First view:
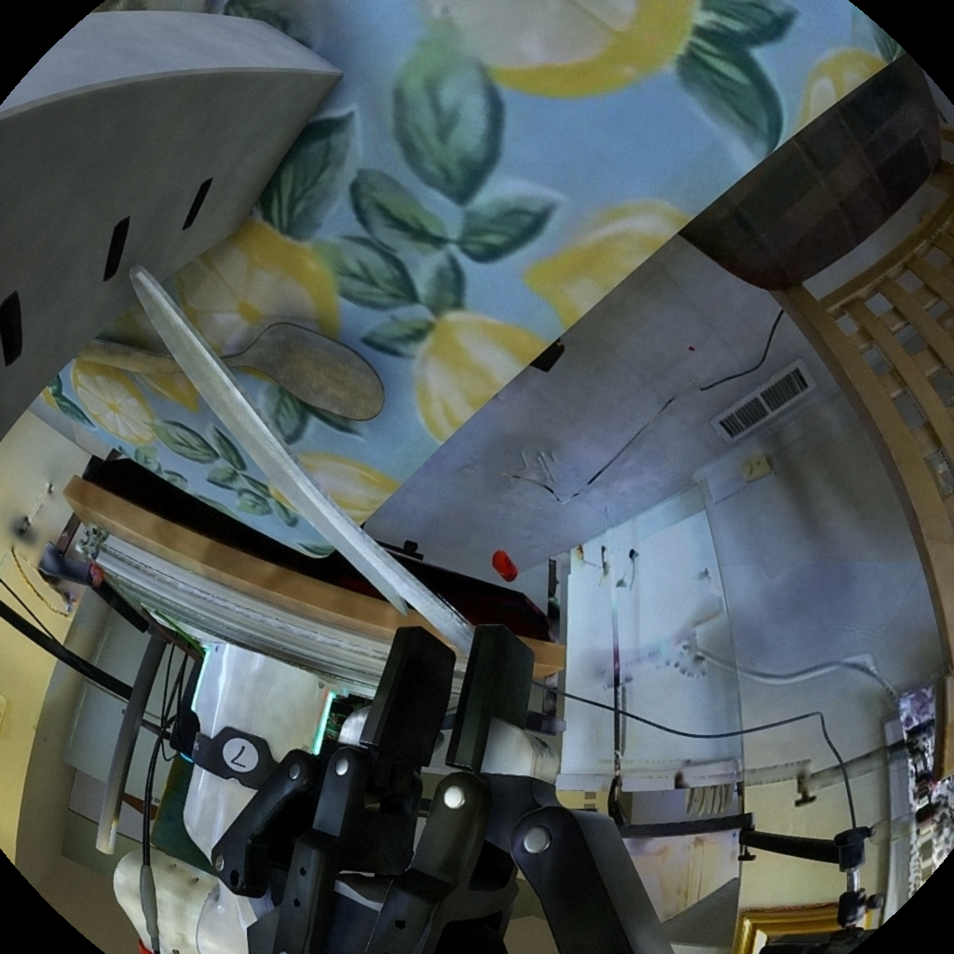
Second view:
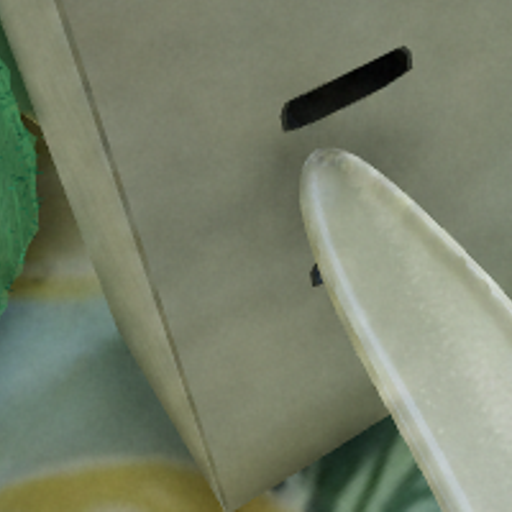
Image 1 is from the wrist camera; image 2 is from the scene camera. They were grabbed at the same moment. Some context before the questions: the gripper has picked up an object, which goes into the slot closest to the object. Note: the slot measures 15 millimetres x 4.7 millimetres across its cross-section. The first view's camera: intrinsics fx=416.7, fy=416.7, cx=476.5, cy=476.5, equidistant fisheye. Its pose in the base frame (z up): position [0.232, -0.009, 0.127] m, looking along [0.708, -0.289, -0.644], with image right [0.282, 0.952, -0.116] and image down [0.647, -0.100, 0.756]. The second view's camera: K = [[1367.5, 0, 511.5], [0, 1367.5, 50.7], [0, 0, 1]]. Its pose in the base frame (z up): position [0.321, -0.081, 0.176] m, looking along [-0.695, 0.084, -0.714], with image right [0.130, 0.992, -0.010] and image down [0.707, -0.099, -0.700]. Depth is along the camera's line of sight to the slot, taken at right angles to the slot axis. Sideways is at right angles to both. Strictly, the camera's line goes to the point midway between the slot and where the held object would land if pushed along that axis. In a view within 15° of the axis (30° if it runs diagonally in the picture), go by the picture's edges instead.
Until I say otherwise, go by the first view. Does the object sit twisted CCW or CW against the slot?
It sits twisted 8° CCW.

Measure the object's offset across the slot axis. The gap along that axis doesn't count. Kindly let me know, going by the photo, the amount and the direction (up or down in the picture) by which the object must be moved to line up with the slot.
Up, 1.0 mm

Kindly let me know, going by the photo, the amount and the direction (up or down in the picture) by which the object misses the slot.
Down, 1.0 mm

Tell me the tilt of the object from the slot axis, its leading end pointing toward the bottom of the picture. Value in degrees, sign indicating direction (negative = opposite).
-14

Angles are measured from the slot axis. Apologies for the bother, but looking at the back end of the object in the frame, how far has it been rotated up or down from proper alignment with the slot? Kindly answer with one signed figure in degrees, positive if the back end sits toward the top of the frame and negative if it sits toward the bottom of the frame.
-14°

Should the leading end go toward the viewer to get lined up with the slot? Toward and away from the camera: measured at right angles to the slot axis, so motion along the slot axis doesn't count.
Yes

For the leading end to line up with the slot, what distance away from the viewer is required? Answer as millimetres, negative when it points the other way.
-7.0

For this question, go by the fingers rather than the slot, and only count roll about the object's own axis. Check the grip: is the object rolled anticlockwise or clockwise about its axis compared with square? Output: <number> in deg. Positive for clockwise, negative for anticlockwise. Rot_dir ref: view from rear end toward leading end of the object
-9
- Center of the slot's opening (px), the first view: (116, 250)
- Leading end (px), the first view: (131, 268)
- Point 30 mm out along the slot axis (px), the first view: (216, 326)
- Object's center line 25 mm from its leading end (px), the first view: (190, 350)
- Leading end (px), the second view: (317, 153)
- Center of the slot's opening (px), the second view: (347, 89)
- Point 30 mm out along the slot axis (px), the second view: (507, 276)
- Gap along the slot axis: 2.6 mm
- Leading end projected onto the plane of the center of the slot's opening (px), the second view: (304, 137)
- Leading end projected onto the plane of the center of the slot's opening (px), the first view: (124, 262)

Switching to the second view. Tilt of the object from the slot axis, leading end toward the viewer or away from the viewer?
Away

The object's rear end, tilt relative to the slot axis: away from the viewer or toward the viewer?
Toward
